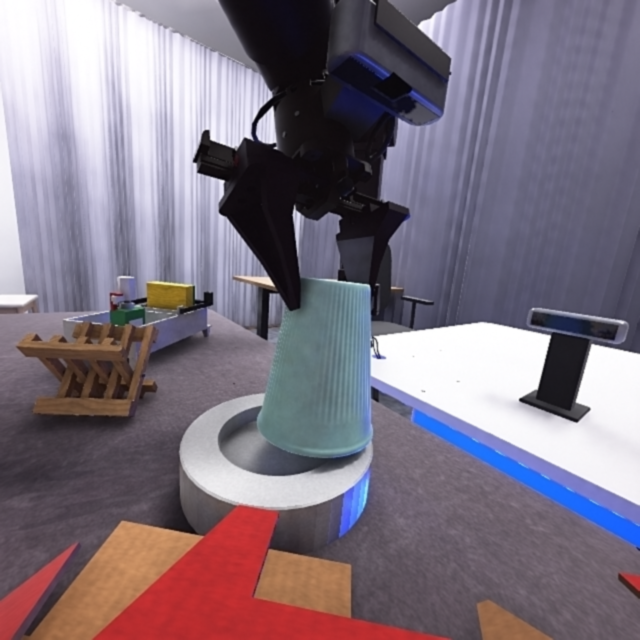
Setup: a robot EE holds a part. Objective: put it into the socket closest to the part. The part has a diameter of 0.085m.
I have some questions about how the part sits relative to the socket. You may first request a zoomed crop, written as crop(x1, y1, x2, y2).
crop(100, 220, 470, 590)
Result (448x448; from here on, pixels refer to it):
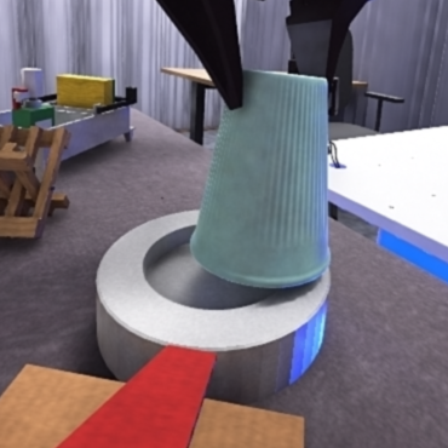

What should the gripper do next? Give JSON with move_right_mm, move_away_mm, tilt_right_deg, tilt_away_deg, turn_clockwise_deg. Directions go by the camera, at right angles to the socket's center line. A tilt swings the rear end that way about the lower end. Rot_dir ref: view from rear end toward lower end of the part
{"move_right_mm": -24.6, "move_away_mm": -4.3, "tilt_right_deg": -2, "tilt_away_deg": -4, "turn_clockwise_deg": 0}
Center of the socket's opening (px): (218, 257)
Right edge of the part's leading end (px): (328, 253)
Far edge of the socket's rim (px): (224, 223)
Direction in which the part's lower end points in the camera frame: [-0.11, 0.99, 0.12]
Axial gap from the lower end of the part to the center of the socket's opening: 6.0 mm
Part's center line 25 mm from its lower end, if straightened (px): (263, 209)
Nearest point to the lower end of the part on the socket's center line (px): (219, 248)
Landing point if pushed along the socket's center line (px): (259, 256)
